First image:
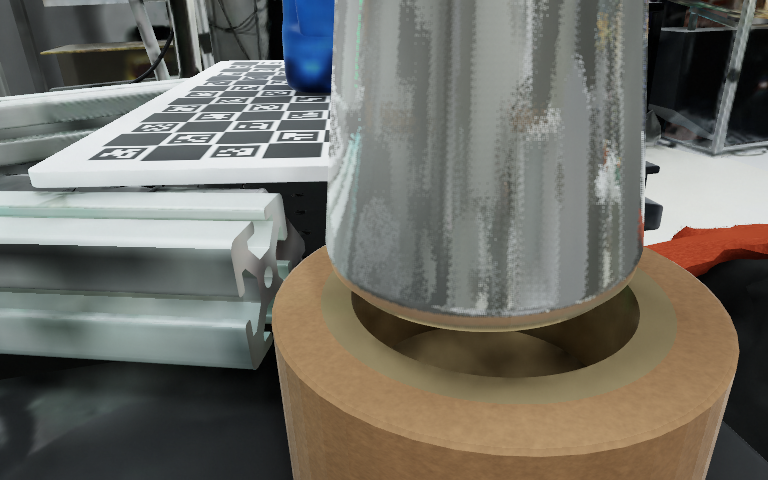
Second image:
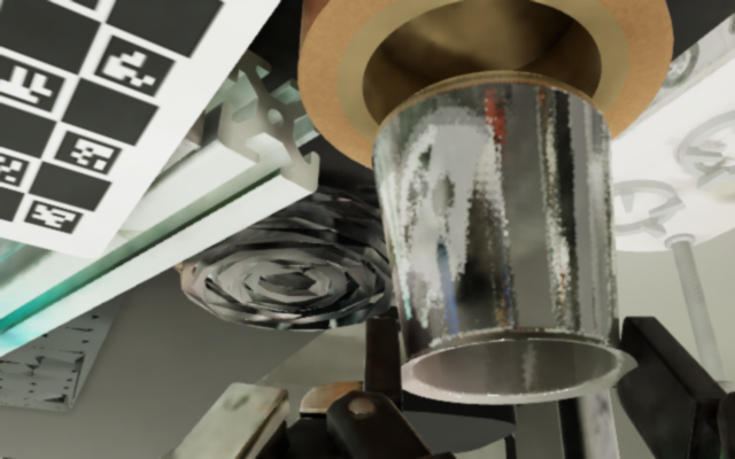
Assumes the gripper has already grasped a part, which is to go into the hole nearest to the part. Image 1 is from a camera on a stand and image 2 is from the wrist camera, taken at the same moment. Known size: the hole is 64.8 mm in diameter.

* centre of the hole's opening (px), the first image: [488, 288]
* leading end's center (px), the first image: [476, 258]
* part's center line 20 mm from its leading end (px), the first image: [477, 169]
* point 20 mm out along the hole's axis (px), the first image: [492, 208]
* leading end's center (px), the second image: [486, 135]
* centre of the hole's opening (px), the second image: [479, 88]
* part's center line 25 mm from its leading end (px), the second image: [493, 214]
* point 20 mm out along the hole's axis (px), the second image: [484, 147]
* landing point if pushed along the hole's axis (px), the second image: [483, 104]
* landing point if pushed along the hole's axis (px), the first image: [474, 302]

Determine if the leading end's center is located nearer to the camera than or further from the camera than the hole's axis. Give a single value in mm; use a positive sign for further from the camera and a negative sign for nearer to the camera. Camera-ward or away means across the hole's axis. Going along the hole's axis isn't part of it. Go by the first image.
-6.6

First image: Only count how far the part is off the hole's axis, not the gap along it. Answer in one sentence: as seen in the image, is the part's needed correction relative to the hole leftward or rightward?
Its needed correction is rightward.

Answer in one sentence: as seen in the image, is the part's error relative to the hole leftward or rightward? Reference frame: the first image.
Its error is leftward.

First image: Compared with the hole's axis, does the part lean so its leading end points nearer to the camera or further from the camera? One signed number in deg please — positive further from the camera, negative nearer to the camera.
+1.5

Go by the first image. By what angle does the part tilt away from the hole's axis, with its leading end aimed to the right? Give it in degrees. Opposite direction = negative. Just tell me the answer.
+1.4

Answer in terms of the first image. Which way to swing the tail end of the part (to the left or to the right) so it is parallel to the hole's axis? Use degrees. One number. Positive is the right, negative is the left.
+1.4

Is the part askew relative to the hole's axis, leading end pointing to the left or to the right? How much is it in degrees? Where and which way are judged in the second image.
0.4° right
